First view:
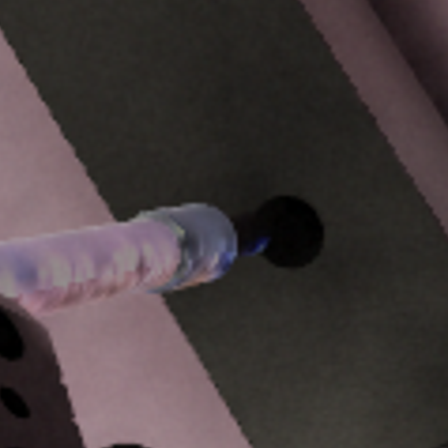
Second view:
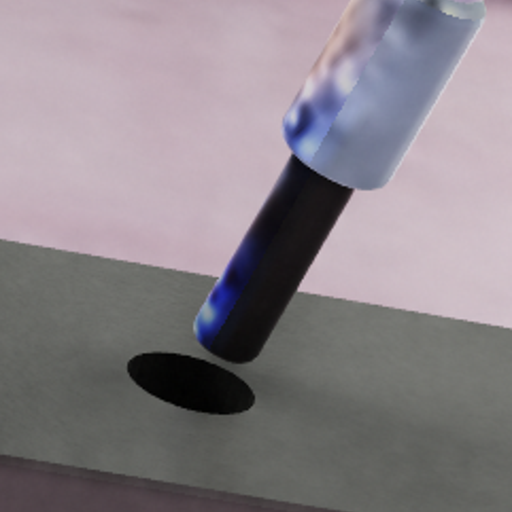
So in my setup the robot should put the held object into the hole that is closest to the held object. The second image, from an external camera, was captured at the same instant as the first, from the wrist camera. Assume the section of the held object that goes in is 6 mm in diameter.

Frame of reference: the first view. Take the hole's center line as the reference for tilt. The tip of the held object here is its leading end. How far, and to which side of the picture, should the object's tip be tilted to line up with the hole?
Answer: 4° to the left

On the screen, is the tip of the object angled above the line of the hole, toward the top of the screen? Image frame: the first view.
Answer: No

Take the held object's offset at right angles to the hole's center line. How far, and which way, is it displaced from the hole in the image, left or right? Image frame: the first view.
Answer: 5 mm left
